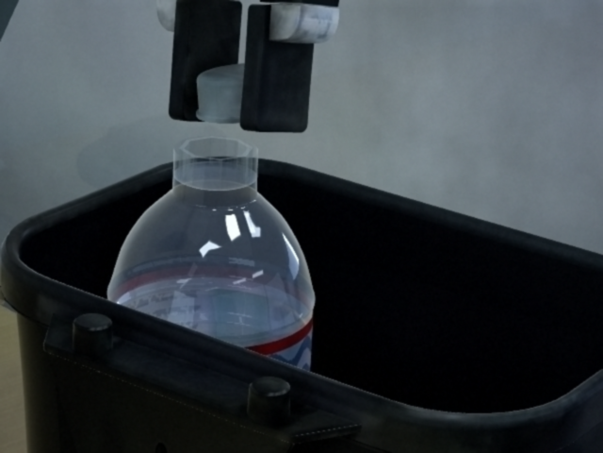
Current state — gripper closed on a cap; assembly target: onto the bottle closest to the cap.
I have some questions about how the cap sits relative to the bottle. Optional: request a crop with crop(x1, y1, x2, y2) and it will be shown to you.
crop(120, 40, 330, 250)
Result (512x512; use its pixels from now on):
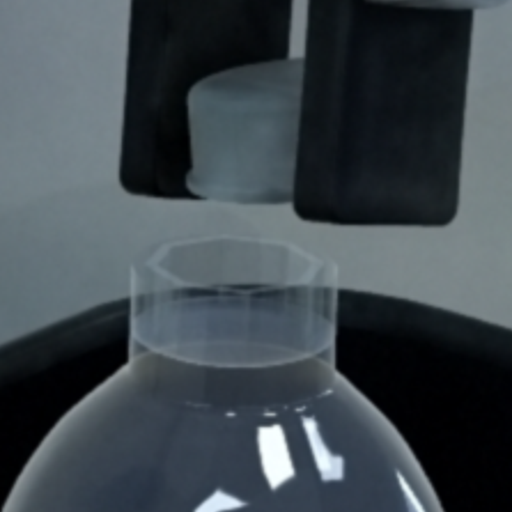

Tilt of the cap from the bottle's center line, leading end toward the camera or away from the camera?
Toward

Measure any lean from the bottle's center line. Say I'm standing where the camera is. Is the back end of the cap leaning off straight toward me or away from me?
Away

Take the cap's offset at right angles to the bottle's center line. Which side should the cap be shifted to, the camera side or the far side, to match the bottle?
The camera side, 6.1 mm.

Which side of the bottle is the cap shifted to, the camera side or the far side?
The far side, 6.1 mm.

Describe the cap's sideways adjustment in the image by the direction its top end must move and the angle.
Right, 8°

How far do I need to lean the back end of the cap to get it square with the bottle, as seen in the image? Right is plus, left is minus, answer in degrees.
8°

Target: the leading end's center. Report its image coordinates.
(305, 175)

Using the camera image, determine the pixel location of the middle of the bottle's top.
(235, 263)

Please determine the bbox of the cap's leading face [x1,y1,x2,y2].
[188, 148, 422, 204]

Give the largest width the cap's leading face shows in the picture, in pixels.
236

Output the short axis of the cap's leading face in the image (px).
51

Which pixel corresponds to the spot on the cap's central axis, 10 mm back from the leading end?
(297, 96)

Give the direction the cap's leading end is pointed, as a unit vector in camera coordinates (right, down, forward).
[0.09, 0.96, 0.28]

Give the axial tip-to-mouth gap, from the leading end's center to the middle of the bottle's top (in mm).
9.7

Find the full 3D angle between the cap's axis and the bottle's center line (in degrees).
9
